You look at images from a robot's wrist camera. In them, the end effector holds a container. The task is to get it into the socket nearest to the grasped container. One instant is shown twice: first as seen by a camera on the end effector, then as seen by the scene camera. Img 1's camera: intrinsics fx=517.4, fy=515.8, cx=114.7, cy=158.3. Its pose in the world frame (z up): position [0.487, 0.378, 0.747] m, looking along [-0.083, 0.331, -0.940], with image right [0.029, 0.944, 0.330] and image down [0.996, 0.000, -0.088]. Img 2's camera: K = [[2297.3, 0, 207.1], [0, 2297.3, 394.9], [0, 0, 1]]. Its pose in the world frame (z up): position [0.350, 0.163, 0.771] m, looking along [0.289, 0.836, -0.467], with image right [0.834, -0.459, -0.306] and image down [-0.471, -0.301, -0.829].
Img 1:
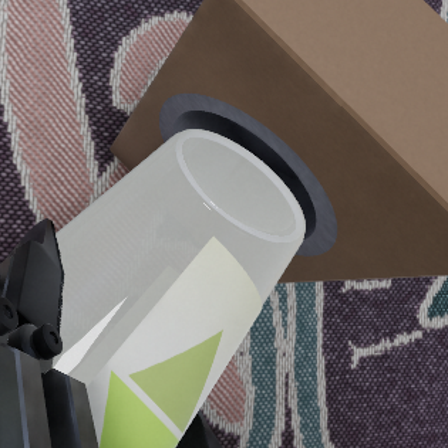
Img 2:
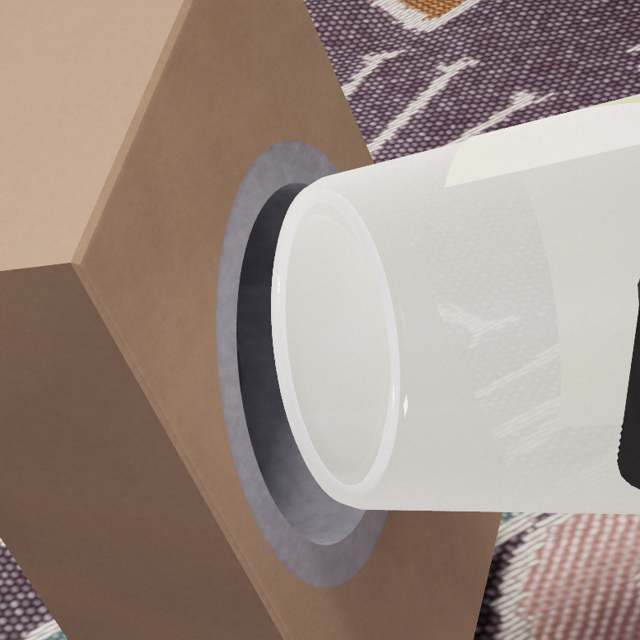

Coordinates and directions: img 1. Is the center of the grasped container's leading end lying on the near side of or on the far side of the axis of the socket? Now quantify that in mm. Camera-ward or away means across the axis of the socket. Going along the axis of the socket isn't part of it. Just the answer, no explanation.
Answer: Near side, 3.0 mm
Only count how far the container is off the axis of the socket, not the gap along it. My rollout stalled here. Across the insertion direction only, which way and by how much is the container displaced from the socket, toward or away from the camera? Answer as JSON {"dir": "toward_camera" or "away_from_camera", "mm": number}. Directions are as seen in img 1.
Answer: {"dir": "toward_camera", "mm": 3.0}
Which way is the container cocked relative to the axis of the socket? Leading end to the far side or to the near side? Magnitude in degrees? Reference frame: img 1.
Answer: Near side, 1°
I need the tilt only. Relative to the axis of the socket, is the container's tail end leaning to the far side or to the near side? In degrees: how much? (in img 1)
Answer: Far side, 1°
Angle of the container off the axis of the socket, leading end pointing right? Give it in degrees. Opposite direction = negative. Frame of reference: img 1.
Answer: -3
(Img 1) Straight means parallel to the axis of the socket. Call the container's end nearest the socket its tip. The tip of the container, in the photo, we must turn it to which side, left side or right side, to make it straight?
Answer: right
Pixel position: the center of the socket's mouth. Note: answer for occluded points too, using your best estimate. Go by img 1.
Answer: [238, 178]
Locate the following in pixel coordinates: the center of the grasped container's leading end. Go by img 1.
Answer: [235, 182]
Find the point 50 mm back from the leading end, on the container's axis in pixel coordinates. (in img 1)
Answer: [143, 292]
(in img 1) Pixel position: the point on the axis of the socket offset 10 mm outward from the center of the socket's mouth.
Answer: [220, 197]
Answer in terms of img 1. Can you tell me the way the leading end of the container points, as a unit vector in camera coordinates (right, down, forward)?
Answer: [0.66, -0.69, 0.31]
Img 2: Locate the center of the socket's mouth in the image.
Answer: [316, 363]
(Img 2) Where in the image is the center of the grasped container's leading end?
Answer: [328, 350]
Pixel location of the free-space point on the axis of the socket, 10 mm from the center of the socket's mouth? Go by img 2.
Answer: [371, 358]
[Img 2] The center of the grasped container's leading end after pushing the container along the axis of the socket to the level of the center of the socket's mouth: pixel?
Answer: [310, 351]
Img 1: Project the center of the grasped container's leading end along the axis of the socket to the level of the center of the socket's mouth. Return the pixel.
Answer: [241, 176]
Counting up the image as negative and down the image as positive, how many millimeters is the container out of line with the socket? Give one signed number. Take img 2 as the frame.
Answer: -2.1 mm
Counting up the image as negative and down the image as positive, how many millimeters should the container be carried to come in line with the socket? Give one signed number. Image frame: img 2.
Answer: +2.1 mm
